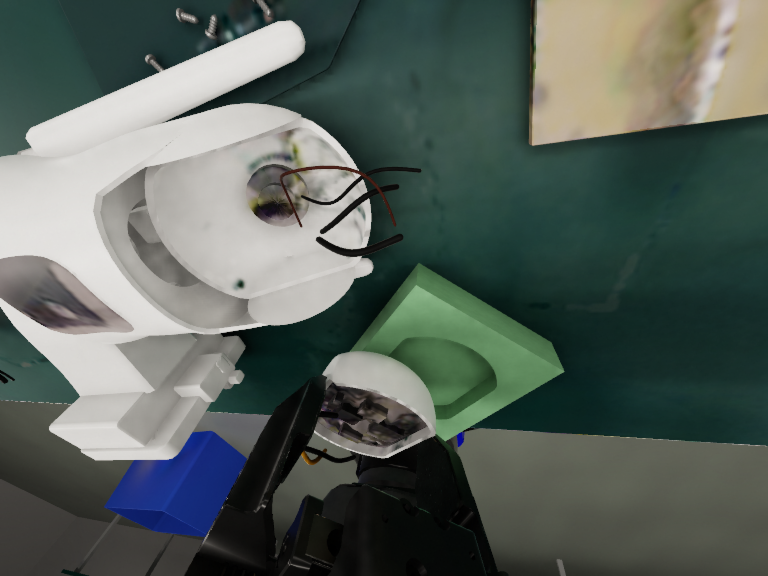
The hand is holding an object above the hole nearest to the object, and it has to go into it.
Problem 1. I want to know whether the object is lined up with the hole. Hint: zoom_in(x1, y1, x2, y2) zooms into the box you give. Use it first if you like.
zoom_in(210, 186, 600, 576)
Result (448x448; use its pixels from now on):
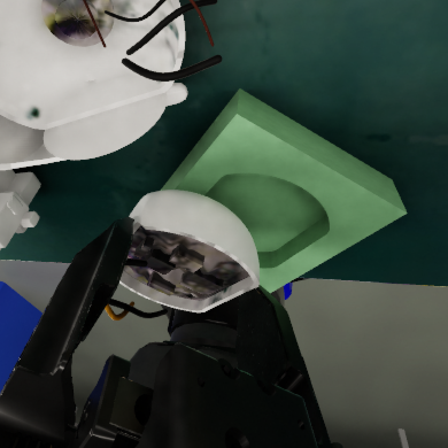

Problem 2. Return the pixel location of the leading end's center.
(189, 224)

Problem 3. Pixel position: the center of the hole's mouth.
(251, 226)

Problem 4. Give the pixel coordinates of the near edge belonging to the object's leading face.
(189, 189)

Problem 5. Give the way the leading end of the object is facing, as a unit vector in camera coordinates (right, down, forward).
[0.21, -0.62, 0.76]

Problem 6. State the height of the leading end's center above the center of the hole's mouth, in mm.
5.9 mm

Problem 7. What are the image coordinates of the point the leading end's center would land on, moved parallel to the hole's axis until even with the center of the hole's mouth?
(191, 215)

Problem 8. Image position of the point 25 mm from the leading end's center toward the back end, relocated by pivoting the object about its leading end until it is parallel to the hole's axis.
(179, 267)

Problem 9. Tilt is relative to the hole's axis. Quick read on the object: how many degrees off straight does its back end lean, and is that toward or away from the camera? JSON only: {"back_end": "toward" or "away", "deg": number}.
{"back_end": "away", "deg": 4}

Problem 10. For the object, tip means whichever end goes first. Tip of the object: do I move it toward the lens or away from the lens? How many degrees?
Away from the lens, 4°

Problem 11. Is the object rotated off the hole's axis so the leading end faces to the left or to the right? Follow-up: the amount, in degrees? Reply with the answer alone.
Right, 3°

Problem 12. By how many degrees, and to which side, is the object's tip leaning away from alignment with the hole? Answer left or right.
3 degrees, right
